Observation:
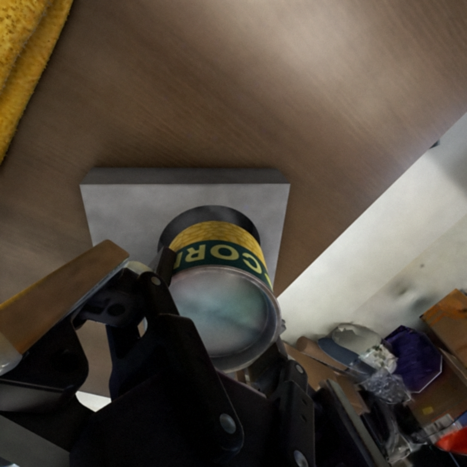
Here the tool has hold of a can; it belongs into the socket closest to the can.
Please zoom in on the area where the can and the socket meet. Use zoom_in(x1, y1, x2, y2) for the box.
zoom_in(90, 180, 310, 400)
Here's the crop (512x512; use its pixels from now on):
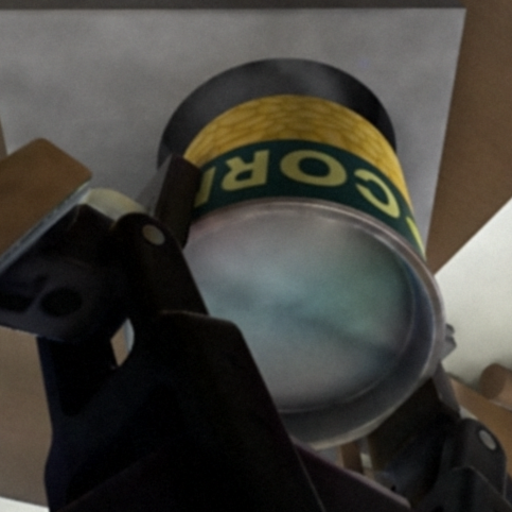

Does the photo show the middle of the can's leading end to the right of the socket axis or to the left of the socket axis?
Right

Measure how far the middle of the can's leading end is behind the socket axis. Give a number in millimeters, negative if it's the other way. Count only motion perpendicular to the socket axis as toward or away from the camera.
7

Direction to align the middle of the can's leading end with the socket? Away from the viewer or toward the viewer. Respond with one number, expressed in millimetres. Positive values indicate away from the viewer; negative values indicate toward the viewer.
-7

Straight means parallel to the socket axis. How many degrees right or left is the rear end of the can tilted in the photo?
6° left.

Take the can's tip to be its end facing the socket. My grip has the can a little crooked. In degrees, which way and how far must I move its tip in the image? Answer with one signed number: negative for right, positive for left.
6°

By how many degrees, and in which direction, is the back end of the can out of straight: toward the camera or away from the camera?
8°, toward the camera

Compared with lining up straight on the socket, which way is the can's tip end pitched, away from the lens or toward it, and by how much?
Away from the lens, 8°
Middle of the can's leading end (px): [290, 200]
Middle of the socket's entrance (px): [280, 166]
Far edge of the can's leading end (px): [304, 291]
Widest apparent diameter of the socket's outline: 241 px
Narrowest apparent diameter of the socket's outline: 196 px
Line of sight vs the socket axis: 35°
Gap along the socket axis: 7 mm
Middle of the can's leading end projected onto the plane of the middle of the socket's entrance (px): [288, 185]
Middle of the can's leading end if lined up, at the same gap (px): [282, 180]
